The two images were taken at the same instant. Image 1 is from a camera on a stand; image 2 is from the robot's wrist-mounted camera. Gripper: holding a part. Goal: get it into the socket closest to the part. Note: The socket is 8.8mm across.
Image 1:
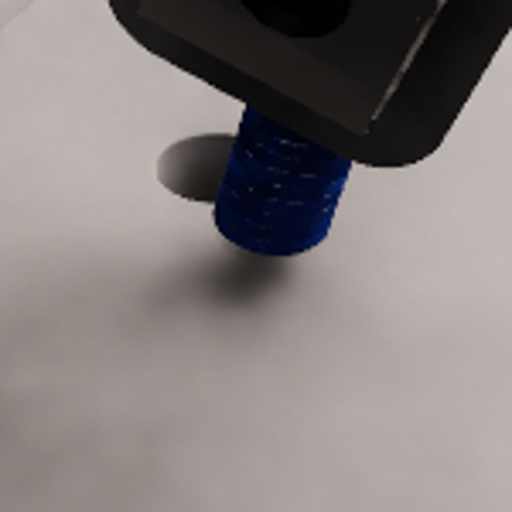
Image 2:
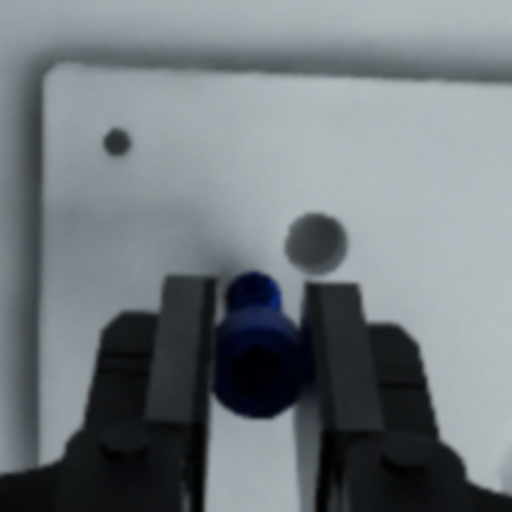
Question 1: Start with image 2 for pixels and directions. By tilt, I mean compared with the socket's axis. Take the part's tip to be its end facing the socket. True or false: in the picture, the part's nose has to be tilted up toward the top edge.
False
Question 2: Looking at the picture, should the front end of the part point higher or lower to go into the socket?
lower
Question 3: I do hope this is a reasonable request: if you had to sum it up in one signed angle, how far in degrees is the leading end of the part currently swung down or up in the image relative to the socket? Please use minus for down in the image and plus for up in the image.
+10°
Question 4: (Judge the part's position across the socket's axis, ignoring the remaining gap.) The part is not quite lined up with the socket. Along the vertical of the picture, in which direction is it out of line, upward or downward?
Downward
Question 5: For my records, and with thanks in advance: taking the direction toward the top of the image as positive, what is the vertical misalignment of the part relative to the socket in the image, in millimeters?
-7.2 mm
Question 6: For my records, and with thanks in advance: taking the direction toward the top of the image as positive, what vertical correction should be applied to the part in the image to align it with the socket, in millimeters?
+7.2 mm
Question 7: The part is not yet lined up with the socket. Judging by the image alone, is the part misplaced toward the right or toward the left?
Toward the left
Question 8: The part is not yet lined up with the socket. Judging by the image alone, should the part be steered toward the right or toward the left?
Toward the right
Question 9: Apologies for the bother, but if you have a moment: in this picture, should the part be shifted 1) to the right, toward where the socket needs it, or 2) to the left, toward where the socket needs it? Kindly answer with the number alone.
1
